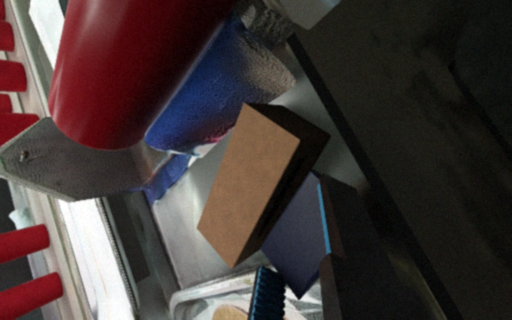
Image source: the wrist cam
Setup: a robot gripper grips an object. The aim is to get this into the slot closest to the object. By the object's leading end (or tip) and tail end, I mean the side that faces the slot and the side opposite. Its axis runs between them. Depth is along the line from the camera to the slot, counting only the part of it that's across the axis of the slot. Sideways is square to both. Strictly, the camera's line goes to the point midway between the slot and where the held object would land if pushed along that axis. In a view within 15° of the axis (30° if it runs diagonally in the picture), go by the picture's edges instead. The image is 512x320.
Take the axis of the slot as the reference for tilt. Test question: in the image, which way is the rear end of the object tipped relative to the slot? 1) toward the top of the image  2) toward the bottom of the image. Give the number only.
2
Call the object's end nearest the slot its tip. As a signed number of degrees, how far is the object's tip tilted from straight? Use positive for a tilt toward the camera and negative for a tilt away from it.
-5°
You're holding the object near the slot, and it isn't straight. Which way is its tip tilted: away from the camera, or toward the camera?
away
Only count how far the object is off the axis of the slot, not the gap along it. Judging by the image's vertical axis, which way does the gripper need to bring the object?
Up
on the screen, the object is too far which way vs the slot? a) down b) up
a
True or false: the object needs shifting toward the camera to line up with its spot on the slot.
False
